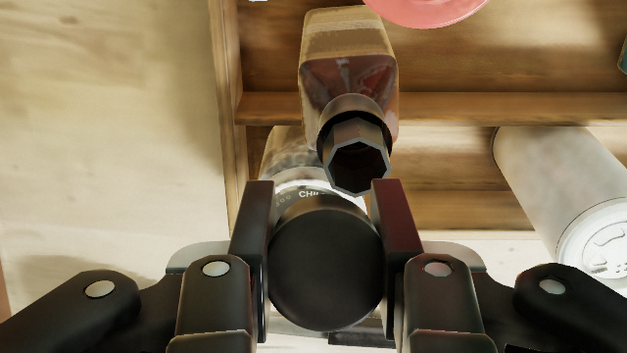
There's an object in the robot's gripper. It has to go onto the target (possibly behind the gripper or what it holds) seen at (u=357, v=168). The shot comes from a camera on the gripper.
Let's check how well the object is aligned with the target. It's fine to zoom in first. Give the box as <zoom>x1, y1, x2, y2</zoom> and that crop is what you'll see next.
<zoom>150, 13, 490, 353</zoom>
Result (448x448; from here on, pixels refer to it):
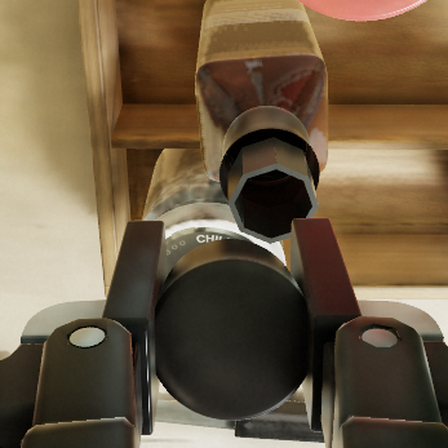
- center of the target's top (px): [273, 204]
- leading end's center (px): [229, 307]
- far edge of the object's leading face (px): [234, 374]
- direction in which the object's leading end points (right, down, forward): [0.01, -0.16, 0.99]
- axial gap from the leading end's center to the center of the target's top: 45.2 mm
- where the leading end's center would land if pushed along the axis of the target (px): [229, 196]
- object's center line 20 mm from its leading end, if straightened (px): [230, 379]
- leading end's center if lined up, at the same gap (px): [286, 317]
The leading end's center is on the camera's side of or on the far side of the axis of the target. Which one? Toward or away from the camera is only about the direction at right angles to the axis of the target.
camera's side
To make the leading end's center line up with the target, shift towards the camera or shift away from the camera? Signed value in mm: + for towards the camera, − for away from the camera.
-2.9
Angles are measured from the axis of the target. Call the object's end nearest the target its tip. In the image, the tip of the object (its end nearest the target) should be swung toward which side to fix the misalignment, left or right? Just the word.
right
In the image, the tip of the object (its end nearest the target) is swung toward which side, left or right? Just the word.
left
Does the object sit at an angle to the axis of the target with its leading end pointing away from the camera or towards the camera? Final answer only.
away
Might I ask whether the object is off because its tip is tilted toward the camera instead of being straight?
No
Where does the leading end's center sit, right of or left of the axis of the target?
left
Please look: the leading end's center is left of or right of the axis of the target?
left
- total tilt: 19°
